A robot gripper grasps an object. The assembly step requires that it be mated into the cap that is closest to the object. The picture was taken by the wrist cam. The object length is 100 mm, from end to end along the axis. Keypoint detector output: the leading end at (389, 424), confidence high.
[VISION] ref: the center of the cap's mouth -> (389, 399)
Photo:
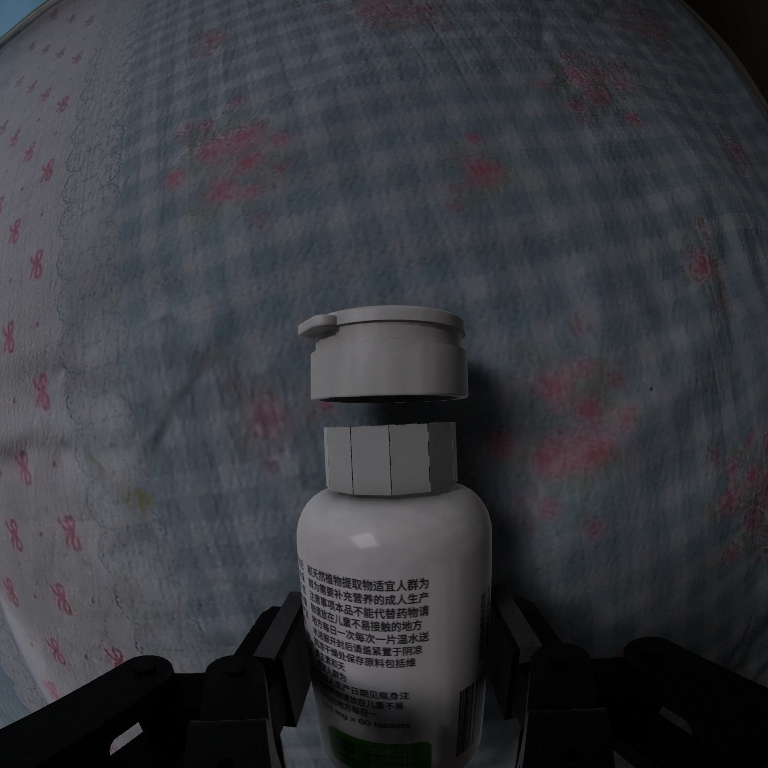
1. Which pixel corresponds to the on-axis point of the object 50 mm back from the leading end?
(396, 611)
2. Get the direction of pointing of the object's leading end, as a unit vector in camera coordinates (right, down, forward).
[-0.04, -0.99, 0.10]
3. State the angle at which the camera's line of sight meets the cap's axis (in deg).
87.2 degrees
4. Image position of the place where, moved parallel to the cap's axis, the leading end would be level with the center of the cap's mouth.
(389, 400)
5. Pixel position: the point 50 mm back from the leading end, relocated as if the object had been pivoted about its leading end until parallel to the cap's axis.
(392, 610)
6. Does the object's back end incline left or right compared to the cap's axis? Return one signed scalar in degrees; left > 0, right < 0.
-1.1
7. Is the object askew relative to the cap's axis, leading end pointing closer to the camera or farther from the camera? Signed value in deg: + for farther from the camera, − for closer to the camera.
+0.6
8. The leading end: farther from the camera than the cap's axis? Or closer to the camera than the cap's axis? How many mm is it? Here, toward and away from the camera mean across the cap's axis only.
Unclear from this view: somewhere between 15.0 mm closer and 6.0 mm farther. I'd look again from closer, or from another side.
